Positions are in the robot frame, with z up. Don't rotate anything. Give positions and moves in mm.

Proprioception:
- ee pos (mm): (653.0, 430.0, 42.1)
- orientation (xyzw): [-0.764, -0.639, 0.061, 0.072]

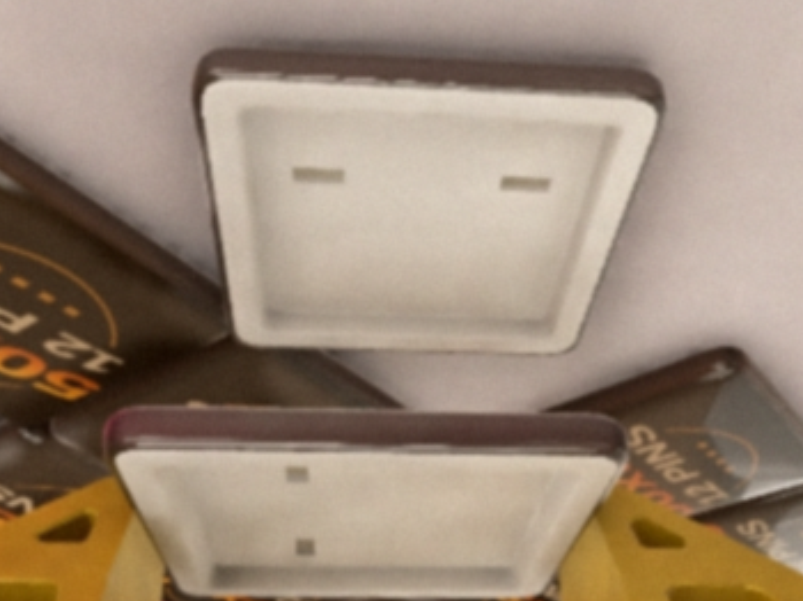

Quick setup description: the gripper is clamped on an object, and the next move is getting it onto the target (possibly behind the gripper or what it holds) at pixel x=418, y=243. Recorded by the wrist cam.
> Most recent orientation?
[-0.764, -0.639, 0.061, 0.072]
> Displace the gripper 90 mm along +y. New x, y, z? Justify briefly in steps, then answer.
Now at (653.0, 430.0, 42.1)
Move by (0.0, 90.0, 0.0)
x: 653.0 + 0.0 = 653.0
y: 430.0 + 90.0 = 520.0
z: 42.1 + 0.0 = 42.1
Final answer: (653.0, 520.0, 42.1)
